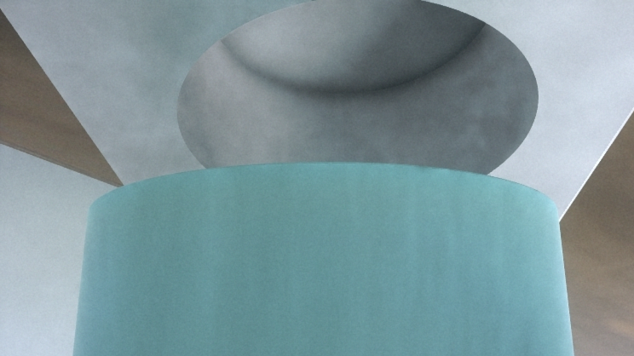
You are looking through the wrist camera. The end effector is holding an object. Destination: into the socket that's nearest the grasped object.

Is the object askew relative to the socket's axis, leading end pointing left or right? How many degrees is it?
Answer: right, 1°
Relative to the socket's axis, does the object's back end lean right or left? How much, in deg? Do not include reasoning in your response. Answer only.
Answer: left, 1°
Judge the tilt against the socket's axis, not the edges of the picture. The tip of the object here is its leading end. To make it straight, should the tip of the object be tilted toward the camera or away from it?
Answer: The tip should be tilted 15° away from the camera.
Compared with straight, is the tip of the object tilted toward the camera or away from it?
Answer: The tip is tilted 15° toward the camera.
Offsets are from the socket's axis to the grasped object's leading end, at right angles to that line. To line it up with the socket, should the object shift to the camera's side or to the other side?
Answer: the other side
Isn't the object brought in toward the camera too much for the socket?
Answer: Yes
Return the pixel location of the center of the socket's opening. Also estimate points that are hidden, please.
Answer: [356, 132]
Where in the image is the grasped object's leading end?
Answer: [323, 226]
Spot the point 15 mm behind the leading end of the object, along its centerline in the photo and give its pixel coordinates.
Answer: [323, 333]
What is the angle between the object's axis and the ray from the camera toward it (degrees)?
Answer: 79°
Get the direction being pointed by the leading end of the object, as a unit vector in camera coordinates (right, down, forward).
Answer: [-0.01, -0.96, 0.26]
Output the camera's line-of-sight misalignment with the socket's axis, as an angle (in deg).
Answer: 55°
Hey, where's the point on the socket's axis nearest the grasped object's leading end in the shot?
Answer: [361, 257]
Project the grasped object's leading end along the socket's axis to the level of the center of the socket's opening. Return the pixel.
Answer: [321, 92]
